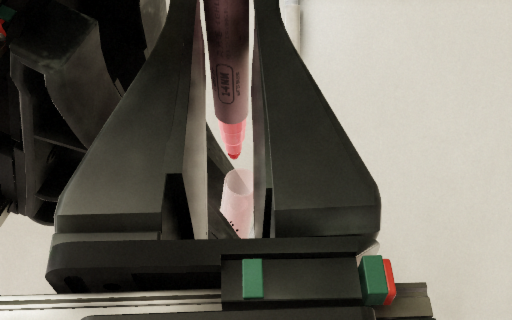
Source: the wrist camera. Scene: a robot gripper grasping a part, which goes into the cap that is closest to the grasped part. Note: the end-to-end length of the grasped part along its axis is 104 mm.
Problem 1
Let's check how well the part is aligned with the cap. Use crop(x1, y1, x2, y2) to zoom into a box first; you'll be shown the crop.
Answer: crop(170, 90, 290, 210)
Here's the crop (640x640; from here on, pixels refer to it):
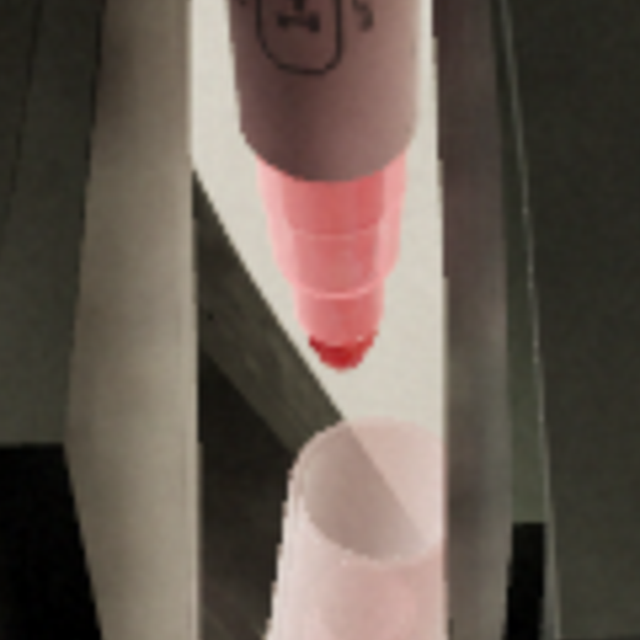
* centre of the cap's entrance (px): x=381, y=491
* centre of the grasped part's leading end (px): x=340, y=365
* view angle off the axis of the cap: 33°
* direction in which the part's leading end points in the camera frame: [0.00, 0.58, 0.82]
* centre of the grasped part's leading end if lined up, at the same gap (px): x=387, y=452
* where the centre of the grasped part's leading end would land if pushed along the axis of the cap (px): x=334, y=405

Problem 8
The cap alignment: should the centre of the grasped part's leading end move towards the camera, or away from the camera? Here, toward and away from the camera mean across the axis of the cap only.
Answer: towards

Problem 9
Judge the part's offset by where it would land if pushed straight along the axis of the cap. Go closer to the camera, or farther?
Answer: Closer.

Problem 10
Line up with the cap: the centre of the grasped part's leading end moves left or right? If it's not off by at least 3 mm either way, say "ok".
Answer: right

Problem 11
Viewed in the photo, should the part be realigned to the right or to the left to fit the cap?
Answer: Right

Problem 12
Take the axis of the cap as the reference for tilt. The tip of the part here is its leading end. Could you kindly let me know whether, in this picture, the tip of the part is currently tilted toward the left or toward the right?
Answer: The tip is tilted toward the right.

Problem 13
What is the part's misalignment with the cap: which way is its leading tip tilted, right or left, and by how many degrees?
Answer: Right, 6 degrees
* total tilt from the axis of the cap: 6°
